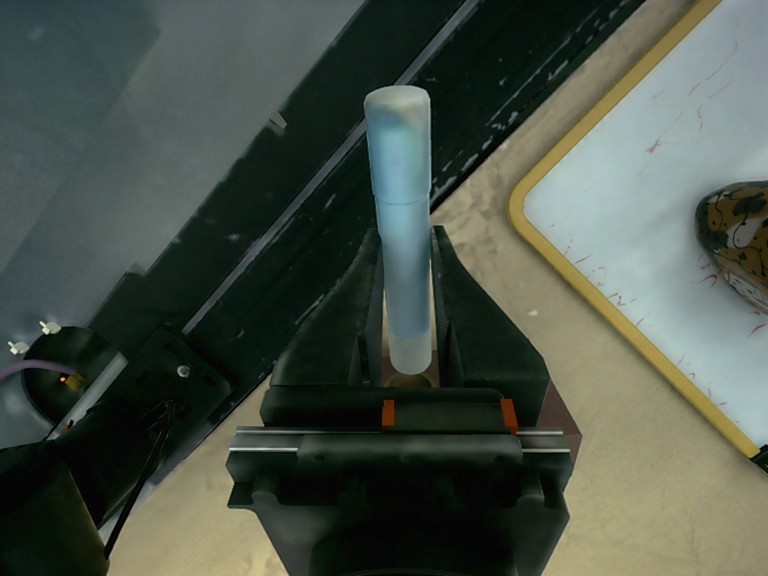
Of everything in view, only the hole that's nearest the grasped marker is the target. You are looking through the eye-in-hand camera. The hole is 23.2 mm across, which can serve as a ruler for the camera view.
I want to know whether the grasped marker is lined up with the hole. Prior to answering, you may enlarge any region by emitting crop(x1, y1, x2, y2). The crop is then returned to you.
crop(330, 240, 560, 470)
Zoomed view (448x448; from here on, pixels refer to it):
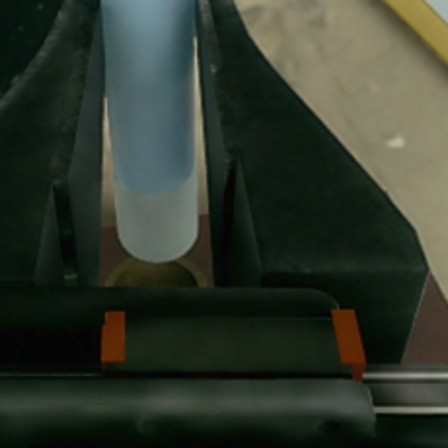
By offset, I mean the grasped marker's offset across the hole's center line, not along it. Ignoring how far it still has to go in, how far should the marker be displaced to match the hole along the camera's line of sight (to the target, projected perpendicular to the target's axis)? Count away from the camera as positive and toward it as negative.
-2 mm
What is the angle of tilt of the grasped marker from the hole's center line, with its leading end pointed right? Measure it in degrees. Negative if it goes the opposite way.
-1
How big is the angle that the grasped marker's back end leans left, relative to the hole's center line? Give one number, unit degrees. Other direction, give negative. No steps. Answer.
-1
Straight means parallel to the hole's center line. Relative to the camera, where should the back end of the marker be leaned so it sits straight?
Away from the camera
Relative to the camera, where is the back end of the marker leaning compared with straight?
Toward the camera
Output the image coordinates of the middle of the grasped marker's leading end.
(157, 234)
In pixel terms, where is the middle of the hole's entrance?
(155, 290)
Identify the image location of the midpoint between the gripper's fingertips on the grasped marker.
(146, 29)
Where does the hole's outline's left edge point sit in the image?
(112, 294)
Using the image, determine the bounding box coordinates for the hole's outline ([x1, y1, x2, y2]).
[112, 258, 198, 325]
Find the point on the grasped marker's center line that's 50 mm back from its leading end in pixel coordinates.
(149, 83)
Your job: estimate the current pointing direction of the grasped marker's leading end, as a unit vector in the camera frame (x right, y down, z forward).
[0.08, 0.77, 0.63]
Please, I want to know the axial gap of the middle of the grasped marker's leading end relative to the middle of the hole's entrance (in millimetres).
19 mm
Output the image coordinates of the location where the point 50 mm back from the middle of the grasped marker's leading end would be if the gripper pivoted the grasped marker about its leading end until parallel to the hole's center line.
(143, 74)
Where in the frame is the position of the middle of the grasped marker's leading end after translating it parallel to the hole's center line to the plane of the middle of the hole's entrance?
(162, 283)
